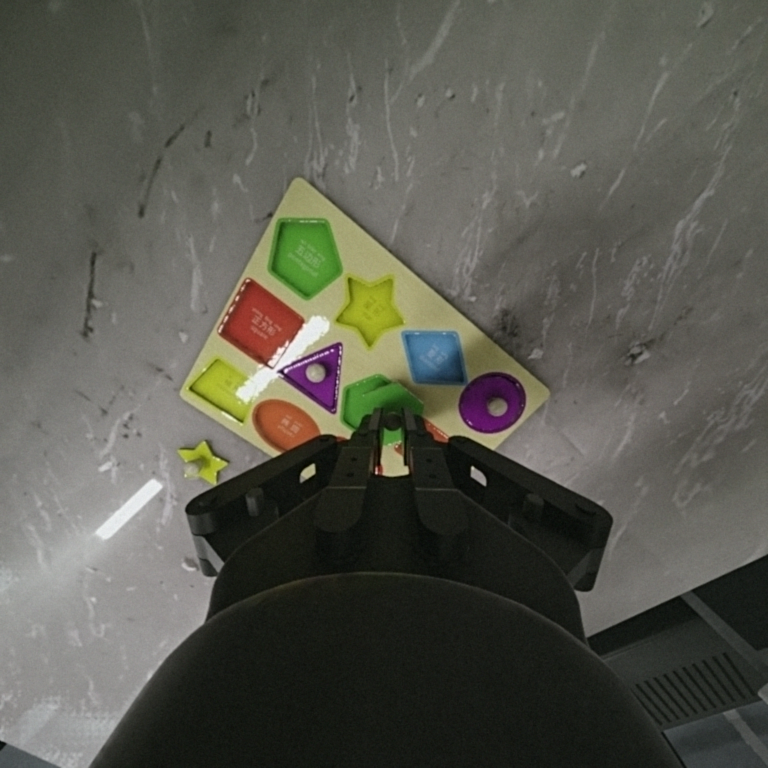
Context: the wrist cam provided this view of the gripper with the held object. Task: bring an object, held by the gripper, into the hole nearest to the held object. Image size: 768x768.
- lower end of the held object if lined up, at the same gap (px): (373, 414)
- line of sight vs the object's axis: 24°
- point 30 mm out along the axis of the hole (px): (371, 427)
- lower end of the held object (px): (390, 414)
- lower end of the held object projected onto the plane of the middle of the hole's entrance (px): (390, 409)
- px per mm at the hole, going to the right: 1.3
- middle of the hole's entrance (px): (374, 409)
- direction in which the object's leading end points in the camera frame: [0.04, -0.29, 0.96]
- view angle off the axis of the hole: 23°
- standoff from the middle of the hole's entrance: 9 mm
